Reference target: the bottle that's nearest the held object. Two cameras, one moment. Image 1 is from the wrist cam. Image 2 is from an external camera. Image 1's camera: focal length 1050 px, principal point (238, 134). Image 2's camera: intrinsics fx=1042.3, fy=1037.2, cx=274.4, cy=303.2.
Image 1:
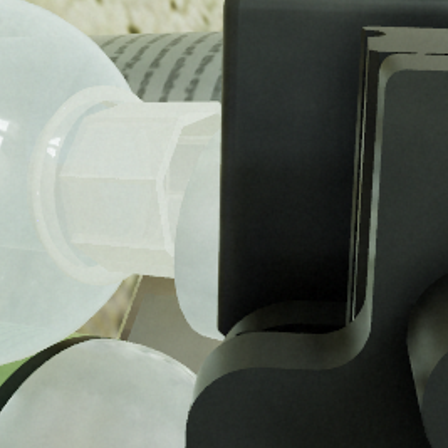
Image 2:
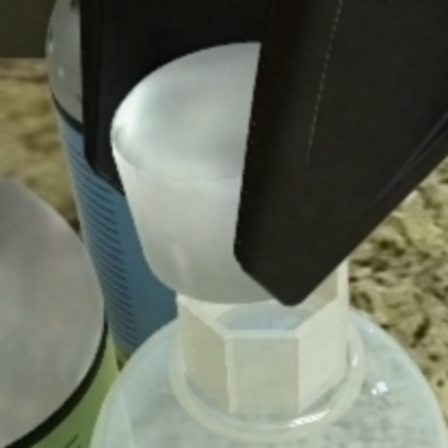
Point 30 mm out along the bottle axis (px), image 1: (422, 200)
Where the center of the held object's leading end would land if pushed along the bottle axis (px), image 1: (205, 223)
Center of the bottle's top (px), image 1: (210, 190)
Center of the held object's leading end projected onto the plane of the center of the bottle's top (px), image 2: (255, 251)
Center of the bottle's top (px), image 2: (263, 274)
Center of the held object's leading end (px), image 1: (233, 225)
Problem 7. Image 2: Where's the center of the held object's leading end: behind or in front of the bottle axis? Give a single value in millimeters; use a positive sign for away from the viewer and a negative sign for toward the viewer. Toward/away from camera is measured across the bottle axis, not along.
4
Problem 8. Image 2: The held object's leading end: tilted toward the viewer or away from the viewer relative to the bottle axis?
Toward
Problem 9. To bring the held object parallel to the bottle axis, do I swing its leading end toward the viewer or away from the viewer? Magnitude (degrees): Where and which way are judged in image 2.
4° away
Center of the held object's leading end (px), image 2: (253, 227)
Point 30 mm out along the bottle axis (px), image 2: (256, 84)
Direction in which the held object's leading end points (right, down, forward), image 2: [0.16, 0.71, 0.69]
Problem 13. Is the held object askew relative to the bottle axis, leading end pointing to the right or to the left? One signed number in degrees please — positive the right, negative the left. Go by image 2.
8
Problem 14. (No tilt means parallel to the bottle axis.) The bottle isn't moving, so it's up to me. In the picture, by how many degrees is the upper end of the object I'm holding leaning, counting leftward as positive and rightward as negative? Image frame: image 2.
8°
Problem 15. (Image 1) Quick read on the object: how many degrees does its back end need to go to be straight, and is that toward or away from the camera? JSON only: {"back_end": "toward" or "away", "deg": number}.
{"back_end": "toward", "deg": 6}
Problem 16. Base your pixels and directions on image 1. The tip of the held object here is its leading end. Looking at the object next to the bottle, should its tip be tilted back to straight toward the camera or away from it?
Its tip should be tilted back away from the camera.
